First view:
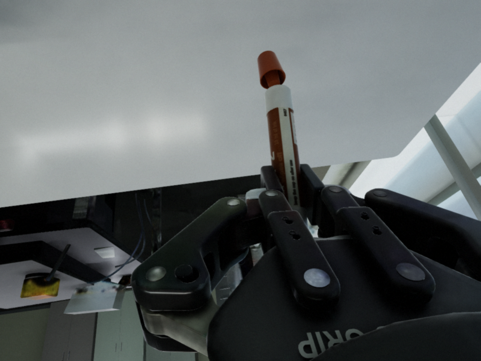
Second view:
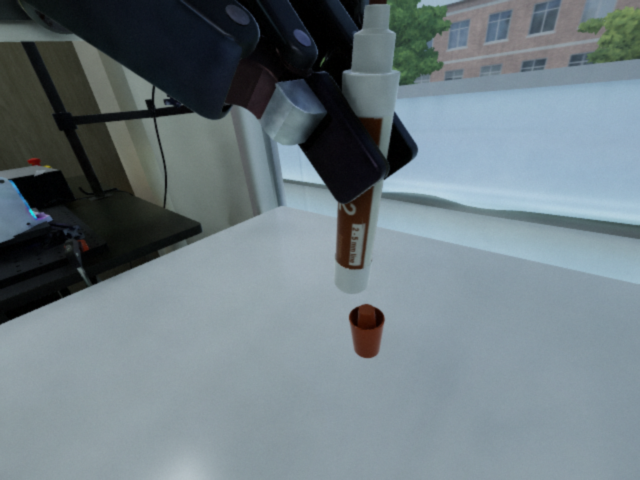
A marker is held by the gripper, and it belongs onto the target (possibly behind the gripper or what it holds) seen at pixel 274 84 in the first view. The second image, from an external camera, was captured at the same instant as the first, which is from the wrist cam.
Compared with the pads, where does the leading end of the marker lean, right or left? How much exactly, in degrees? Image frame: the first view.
2 deg right
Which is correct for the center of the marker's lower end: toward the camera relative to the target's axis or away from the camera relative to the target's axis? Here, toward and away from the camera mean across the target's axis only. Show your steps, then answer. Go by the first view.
The first view: leading end at [277, 92], target at [274, 84]
The second view: leading end at [351, 281], target at [366, 309]
Let g be the gap along the axis, d the offset away from the first view's camera, and s the offset to the right in the first view
s ≈ 0.6 mm
In the first view it looks 5.4 mm out along the axis: 0.7 g + 0.72 d = 5.4
In the second view it looks -7.6 mm across the axis (right is positive): 0.98 d + 0.21 s = -7.6
Solving: g = 15.8 mm, d = -7.9 mm
So: toward
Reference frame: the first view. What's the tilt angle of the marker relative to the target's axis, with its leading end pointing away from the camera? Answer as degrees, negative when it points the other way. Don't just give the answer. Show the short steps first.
If it were straight, the marker would be seen about 46° from end-on
It's seen about 54° from end-on
Its back end leans 54 - 46 = 8° away from the camera, so its leading end points toward the camera
So: -8
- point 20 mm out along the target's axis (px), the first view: [280, 105]
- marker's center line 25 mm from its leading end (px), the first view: [281, 125]
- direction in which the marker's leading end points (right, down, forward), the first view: [-0.05, -0.94, 0.33]
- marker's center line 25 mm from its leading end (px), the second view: [354, 243]
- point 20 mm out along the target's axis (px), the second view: [366, 277]
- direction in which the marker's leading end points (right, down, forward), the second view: [0.01, 0.79, 0.61]
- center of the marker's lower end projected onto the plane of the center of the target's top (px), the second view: [352, 305]
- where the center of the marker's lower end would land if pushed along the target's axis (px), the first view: [272, 76]
